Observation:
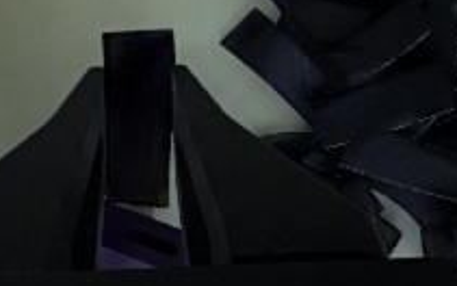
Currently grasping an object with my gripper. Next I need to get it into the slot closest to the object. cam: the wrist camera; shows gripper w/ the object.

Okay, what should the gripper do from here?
Tilt the object's rear end 15° right, pivoting on its leading end. Move the object 4 mm right and 6 mm towards the camera. Then guide it straight in.
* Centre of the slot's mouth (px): [141, 237]
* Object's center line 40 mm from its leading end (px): [142, 61]
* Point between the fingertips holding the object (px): [138, 88]
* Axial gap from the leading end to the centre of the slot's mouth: 3 mm
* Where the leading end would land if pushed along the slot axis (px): [133, 214]
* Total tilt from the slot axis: 15°
